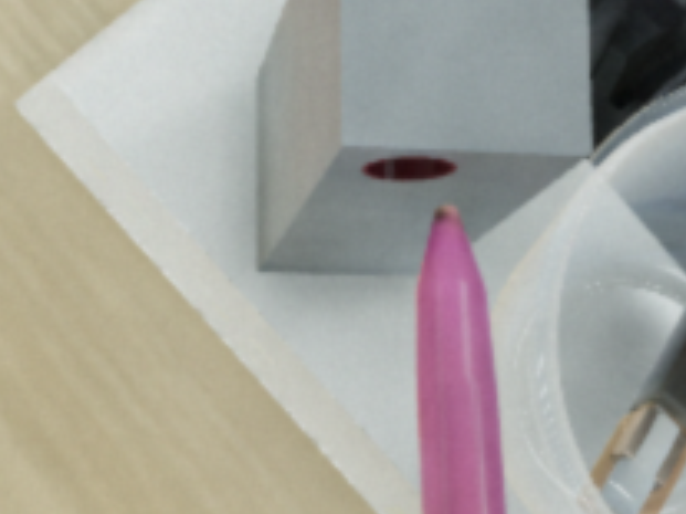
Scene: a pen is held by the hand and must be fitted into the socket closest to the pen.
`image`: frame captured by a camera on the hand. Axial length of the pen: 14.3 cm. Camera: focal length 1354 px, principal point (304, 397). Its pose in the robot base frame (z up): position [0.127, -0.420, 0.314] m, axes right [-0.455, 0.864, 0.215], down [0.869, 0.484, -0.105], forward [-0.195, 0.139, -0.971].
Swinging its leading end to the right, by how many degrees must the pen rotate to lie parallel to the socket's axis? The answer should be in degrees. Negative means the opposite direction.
2
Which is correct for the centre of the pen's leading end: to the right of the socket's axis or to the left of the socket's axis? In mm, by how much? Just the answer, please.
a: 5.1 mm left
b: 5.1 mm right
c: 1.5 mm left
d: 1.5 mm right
b
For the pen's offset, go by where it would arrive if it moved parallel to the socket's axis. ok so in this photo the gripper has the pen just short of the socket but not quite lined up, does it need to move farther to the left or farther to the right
farther to the left
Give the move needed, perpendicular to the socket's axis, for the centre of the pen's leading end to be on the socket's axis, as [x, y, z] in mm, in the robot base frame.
[2.3, -4.3, -1.6]
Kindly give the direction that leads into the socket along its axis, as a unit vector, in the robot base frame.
[-0.88, -0.47, 0.00]
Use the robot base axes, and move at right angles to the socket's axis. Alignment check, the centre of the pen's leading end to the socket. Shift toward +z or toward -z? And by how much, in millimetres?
-z, 1.6 mm
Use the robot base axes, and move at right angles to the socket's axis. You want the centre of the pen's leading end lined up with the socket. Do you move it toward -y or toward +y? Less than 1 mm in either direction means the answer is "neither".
-y
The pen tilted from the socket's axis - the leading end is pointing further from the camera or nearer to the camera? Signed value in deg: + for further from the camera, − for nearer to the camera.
15
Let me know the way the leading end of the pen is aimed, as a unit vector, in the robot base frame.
[-0.88, -0.41, -0.25]
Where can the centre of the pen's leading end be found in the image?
(446, 207)
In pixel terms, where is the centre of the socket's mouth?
(409, 169)
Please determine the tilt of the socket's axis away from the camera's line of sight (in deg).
74°
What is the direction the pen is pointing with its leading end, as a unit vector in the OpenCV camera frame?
[-0.01, -0.93, 0.36]
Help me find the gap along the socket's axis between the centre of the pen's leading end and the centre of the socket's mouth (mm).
5.7 mm
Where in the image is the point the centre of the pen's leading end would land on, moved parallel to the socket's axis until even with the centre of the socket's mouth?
(445, 168)
